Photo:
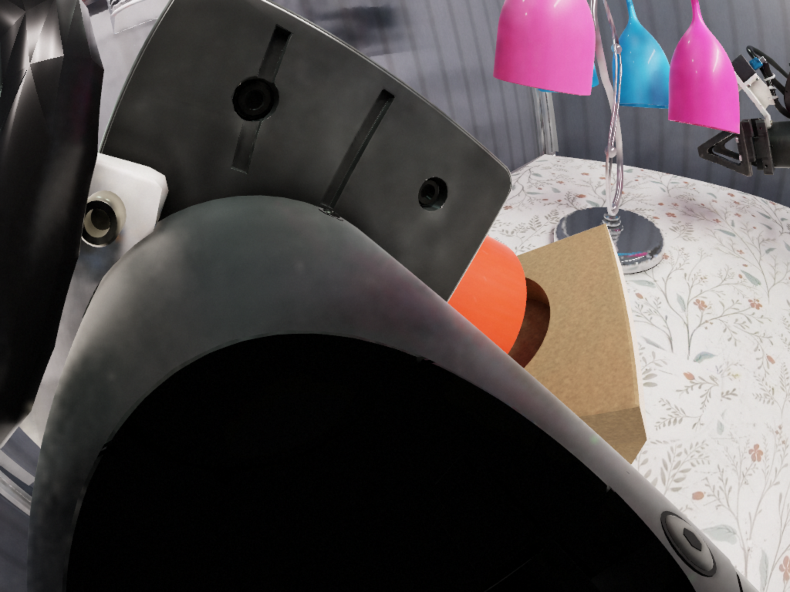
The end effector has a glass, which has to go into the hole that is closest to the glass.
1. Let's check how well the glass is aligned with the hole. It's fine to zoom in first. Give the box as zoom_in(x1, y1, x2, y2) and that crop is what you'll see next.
zoom_in(320, 210, 560, 450)
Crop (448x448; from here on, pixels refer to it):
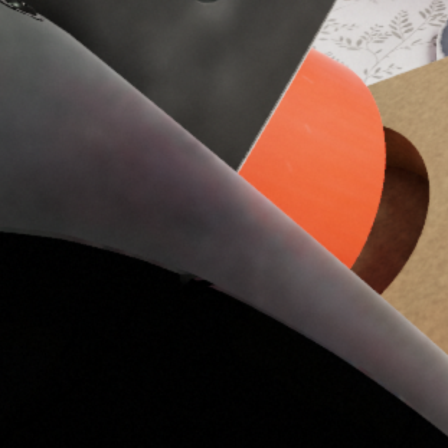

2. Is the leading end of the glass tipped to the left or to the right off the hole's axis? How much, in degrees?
Right, 21.8°

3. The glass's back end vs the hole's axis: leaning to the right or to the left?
Left

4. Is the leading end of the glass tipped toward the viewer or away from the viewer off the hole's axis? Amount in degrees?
Away, 7.2°

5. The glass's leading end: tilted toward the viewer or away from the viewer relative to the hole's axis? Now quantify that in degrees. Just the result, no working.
Away, 7.2°
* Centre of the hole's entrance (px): (296, 226)
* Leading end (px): (271, 191)
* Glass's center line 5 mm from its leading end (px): (258, 186)
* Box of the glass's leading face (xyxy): [183, 57, 386, 335]
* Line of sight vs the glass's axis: 50.9°
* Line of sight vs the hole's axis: 50.6°
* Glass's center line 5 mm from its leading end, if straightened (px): (261, 180)
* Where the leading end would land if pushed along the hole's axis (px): (298, 224)
